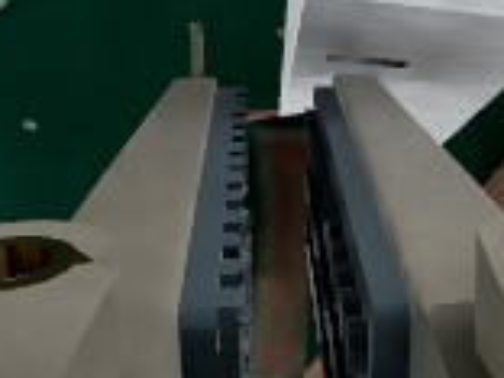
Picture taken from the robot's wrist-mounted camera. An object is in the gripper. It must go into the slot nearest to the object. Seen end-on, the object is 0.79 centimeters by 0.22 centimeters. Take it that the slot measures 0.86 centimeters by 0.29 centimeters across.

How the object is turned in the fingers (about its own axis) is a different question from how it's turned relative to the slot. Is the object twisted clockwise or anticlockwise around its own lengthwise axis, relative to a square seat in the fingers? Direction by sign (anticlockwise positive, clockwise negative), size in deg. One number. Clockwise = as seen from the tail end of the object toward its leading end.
15

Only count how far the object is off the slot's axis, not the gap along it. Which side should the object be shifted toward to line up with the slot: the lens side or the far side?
the lens side

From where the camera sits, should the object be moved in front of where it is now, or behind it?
in front

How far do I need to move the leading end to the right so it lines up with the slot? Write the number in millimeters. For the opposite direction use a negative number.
8.0

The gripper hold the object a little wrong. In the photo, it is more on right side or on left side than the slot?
Left side
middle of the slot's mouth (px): [367, 61]
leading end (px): [289, 110]
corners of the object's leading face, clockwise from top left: [251, 107], [323, 109], [327, 113], [256, 112]
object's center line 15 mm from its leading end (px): [278, 248]
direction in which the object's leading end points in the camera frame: [0.08, -1.00, -0.04]
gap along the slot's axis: 5.6 mm
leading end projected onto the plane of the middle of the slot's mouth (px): [292, 61]
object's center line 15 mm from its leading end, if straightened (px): [279, 248]
